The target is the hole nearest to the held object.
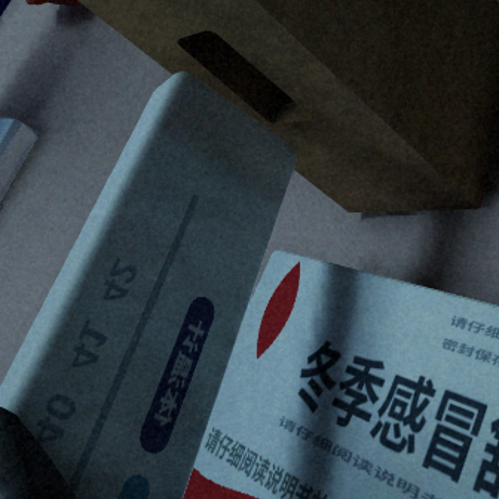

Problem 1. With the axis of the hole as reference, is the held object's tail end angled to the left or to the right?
left

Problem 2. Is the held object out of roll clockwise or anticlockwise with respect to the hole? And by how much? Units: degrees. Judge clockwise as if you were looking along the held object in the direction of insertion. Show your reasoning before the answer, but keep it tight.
Across its leading end, its midline runs from (173,73) to (283,157)
Matched to the hole, that would run from (183,69) to (273,161)
So it's rolled about 12° anticlockwise
Answer: 12° anticlockwise

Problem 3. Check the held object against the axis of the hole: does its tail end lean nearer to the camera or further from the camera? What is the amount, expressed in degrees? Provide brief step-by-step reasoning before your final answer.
If it were straight, the held object would be seen about 65° from end-on
It's seen about 55° from end-on
Its tail end leans 65 - 55 = 10° nearer to the camera, so its leading end points further from the camera
Answer: 10° nearer

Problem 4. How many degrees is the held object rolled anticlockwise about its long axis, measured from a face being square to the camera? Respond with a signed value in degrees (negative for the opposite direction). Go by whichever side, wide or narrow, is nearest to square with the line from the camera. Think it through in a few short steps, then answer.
Across its leading end, its midline runs from (173,73) to (283,157)
Square to the camera, that would run from (162,88) to (298,145)
So it's rolled about 24° clockwise
Answer: -24

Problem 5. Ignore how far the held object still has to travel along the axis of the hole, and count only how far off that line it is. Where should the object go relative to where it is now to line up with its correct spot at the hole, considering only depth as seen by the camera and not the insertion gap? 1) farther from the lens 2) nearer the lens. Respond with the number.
2

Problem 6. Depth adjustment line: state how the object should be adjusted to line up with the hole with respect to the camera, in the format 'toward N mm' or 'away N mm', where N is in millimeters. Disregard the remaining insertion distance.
toward 3.6 mm

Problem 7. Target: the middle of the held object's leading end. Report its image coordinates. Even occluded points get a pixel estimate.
(230,117)

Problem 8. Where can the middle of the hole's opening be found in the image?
(244,81)

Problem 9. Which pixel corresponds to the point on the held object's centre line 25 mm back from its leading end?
(182,230)

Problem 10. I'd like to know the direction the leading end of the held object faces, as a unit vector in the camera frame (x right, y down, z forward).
[0.27, -0.73, 0.62]

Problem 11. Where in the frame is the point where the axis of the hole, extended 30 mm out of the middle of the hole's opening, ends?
(189,229)

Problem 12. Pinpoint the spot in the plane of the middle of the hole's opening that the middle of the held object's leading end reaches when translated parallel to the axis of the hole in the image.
(240,89)

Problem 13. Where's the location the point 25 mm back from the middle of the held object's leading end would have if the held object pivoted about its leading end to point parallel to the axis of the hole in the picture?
(184,241)

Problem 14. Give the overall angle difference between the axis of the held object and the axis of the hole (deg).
10
